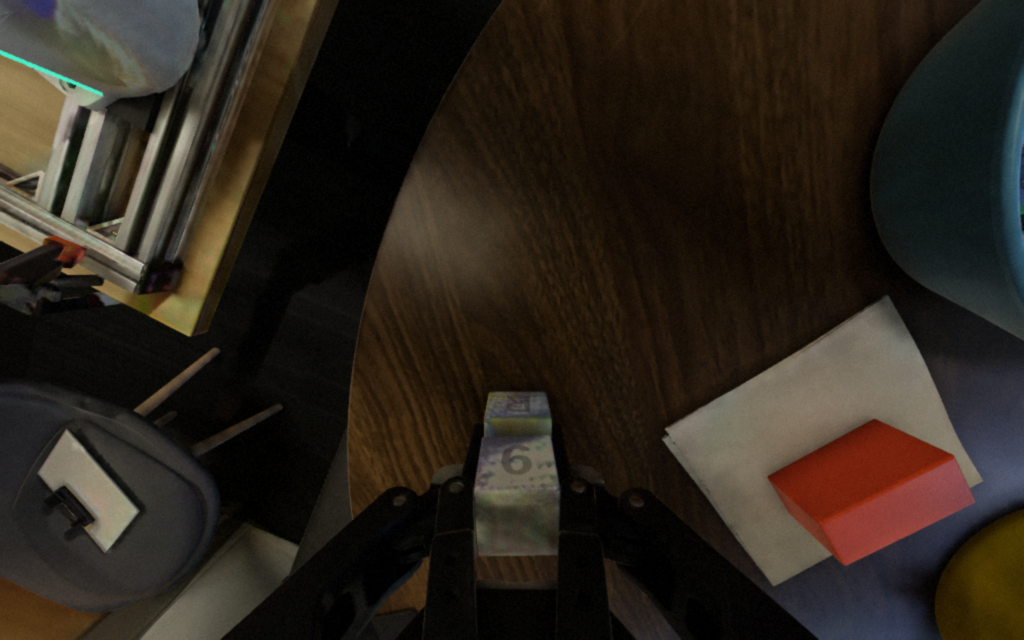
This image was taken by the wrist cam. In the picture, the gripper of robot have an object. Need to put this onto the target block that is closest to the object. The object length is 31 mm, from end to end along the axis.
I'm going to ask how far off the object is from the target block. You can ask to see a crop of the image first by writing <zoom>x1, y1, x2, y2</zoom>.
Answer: <zoom>400, 390, 590, 580</zoom>
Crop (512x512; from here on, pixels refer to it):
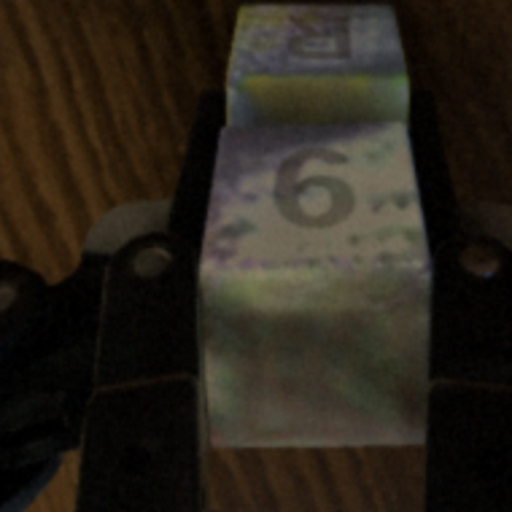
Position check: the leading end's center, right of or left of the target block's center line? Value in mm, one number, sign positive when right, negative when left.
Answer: -1
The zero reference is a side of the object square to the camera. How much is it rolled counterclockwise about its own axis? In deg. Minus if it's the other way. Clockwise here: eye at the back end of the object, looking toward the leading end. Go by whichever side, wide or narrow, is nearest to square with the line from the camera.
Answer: +1
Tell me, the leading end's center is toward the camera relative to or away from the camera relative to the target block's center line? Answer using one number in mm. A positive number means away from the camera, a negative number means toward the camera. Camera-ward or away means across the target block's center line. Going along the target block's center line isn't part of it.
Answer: +6
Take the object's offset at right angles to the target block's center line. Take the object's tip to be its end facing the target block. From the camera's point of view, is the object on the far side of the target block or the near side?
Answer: The far side
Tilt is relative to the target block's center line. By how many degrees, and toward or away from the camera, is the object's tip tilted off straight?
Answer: 4 degrees, toward the camera.
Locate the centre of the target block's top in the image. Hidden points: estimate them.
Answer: (317, 161)
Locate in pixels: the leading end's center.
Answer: (315, 199)
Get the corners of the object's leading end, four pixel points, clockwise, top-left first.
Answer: (220, 121), (407, 119), (405, 274), (228, 276)
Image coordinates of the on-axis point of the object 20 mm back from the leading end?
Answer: (316, 298)
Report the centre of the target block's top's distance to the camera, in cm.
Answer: 15.4 cm
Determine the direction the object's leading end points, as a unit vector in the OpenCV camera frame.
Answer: [0.01, -0.27, 0.96]
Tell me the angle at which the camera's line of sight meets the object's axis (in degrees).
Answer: 39°
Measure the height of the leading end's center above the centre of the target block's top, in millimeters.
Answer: 2 mm
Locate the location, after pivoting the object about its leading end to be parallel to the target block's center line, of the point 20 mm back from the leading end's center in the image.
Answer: (316, 290)
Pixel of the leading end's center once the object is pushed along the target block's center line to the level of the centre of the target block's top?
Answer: (315, 193)
